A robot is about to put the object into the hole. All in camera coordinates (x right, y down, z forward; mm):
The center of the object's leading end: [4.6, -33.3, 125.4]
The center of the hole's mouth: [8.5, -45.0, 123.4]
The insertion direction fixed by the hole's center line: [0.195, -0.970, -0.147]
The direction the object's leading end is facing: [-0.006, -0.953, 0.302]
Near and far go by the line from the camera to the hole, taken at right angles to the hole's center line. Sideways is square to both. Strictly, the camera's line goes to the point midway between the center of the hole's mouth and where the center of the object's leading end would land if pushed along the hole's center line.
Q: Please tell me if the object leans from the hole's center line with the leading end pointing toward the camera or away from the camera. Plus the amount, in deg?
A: 26 deg away
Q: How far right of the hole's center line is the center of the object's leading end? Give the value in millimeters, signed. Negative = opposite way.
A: -1.6
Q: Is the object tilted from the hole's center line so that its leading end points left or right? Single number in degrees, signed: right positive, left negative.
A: -11
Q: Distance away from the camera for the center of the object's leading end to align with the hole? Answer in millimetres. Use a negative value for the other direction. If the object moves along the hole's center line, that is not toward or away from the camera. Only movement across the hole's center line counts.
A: -0.2
